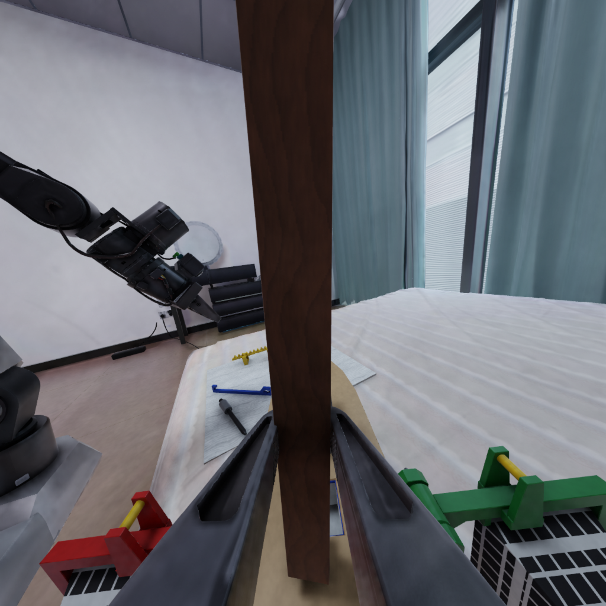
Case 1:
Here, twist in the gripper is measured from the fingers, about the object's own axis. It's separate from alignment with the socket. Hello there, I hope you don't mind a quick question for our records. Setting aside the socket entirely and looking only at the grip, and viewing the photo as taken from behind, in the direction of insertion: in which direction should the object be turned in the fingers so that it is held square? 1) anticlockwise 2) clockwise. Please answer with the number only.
1
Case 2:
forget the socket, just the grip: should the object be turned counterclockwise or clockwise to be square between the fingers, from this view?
counterclockwise
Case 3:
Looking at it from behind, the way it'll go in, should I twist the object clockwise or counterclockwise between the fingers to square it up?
counterclockwise
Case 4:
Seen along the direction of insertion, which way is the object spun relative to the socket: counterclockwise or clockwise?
It's spun clockwise.
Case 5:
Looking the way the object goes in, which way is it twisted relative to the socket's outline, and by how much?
Clockwise, 8°
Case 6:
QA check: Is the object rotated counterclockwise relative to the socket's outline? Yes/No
No
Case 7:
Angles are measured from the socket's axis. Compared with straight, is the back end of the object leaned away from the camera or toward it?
Toward the camera
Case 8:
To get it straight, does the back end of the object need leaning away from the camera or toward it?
Away from the camera
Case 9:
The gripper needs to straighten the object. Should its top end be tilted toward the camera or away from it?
away
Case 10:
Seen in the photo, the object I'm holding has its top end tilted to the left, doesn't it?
No
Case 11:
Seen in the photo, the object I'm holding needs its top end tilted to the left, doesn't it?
Yes
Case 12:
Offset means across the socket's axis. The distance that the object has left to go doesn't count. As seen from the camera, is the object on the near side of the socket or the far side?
near
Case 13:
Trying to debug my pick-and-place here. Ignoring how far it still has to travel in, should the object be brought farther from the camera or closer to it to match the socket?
Farther
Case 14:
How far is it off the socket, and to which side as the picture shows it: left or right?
13.3 mm to the left
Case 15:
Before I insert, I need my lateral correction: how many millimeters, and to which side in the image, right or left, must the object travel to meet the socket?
13.3 mm, right
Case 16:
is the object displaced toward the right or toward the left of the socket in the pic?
toward the left
